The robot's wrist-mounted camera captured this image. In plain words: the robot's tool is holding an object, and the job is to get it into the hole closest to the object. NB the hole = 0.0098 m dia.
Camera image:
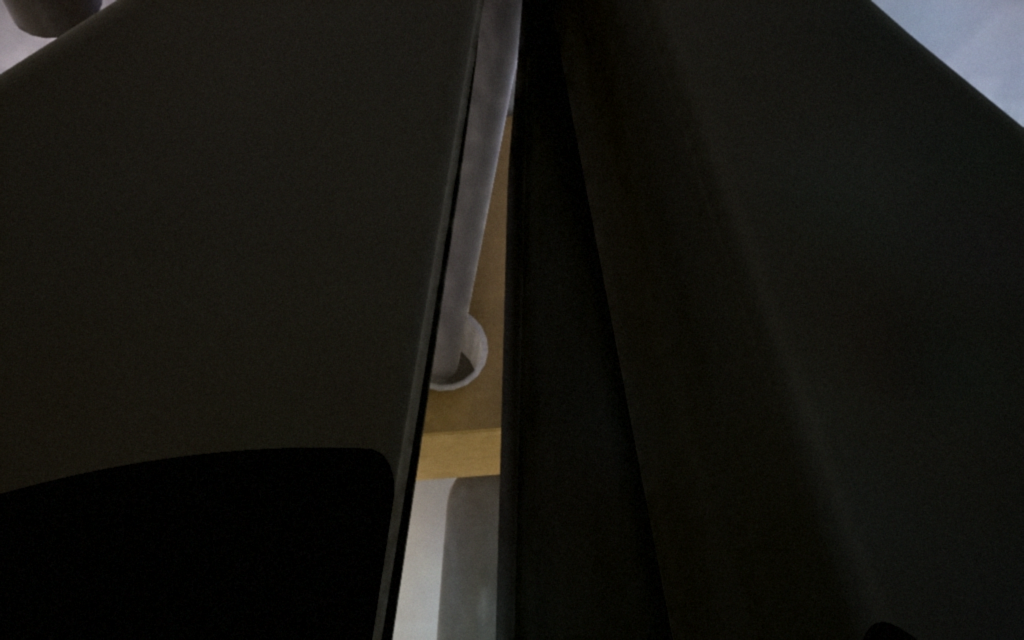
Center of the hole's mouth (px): [442, 347]
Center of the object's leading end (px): [440, 362]
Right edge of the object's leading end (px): [458, 364]
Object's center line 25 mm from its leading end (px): [454, 273]
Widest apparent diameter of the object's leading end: 36 px
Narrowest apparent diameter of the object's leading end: 33 px
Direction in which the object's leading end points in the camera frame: [-0.11, 0.40, 0.91]
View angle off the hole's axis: 21.1 deg
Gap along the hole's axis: 0.9 mm
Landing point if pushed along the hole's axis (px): [440, 365]
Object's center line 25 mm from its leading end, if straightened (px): [449, 278]

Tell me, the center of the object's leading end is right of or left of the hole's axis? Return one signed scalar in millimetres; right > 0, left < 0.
0.0

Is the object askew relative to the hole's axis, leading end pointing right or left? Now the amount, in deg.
Left, 1.0 deg

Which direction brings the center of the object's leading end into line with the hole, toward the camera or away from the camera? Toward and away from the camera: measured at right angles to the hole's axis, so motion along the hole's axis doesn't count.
Away

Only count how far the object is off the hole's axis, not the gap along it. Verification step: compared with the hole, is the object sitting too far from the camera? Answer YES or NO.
NO

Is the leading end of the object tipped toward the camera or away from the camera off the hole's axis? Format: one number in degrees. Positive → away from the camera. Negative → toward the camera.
-1.3

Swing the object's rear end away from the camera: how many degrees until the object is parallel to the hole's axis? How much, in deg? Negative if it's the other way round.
-1.3
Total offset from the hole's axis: 2.3 mm
